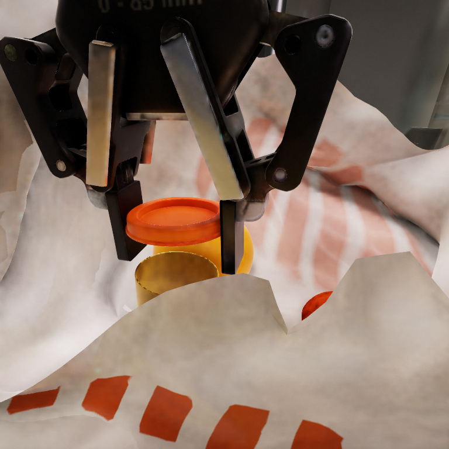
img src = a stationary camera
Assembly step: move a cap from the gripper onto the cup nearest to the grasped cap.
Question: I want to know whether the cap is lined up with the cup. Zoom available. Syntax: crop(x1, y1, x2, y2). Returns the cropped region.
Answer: crop(130, 170, 270, 310)
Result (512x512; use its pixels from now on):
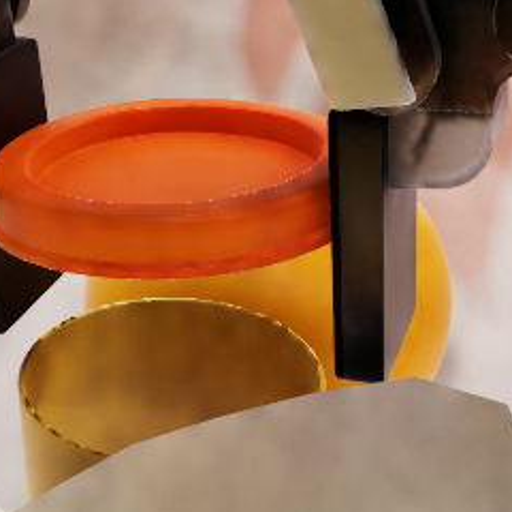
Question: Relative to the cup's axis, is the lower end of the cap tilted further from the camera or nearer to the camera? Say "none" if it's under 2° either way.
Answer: nearer
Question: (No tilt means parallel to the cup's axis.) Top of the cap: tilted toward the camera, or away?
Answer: Away
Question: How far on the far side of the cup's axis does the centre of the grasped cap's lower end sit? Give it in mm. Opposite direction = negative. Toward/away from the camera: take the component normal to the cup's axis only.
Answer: -0.8
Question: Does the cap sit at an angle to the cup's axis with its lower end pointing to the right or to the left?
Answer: right
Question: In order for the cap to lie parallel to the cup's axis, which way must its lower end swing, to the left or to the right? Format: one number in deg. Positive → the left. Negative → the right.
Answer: 6
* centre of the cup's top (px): (175, 371)
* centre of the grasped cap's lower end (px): (181, 201)
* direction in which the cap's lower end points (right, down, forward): [0.04, 0.93, 0.36]
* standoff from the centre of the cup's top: 28.1 mm
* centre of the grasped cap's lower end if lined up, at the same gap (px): (177, 199)
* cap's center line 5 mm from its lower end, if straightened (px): (181, 168)
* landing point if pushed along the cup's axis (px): (178, 373)
